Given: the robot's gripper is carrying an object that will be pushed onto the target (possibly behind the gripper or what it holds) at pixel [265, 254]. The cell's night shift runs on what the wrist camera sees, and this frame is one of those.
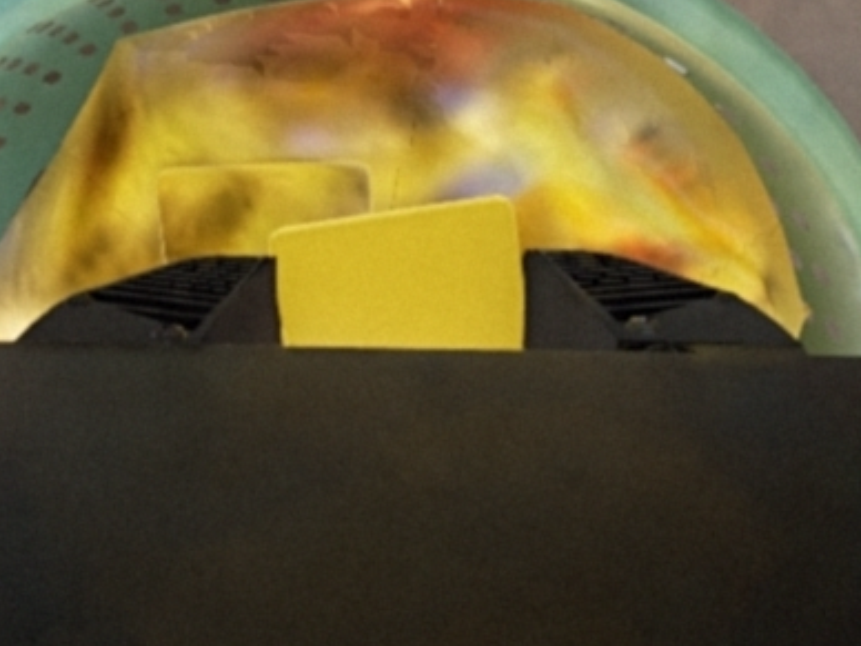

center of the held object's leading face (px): (403, 304)
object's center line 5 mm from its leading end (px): (403, 310)
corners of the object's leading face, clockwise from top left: (271, 228), (508, 193), (532, 377), (303, 410)
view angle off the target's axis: 25°
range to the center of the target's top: 18.8 cm
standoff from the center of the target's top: 19.1 mm
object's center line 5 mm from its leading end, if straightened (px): (403, 317)
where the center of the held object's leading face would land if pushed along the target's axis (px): (404, 258)

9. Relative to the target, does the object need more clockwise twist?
Yes.

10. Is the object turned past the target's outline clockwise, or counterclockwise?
counterclockwise

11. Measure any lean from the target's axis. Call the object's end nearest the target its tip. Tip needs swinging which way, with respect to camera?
Toward the camera.

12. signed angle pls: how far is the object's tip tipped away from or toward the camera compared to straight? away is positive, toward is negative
+14°

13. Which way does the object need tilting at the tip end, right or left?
Left

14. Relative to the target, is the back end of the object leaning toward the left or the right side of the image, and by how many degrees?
Toward the left side, 3 degrees
